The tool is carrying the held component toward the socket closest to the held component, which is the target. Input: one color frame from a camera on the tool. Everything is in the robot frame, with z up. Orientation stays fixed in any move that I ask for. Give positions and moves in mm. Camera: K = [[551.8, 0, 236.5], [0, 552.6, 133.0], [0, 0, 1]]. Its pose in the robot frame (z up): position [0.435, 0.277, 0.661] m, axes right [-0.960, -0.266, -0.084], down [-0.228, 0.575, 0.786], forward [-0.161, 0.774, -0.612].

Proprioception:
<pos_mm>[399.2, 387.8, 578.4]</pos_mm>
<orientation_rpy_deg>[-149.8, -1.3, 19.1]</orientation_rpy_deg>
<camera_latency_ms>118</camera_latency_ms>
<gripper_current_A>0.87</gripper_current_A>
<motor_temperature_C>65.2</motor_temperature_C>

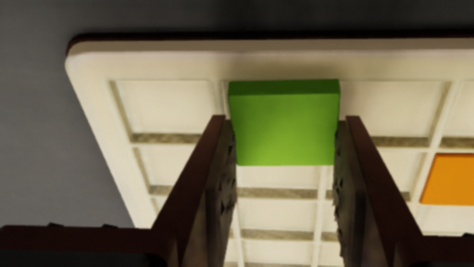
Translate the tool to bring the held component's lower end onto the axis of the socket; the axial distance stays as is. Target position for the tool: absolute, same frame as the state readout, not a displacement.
[400.4, 393.0, 578.4]
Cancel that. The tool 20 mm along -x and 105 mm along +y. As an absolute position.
[379.2, 492.8, 578.4]
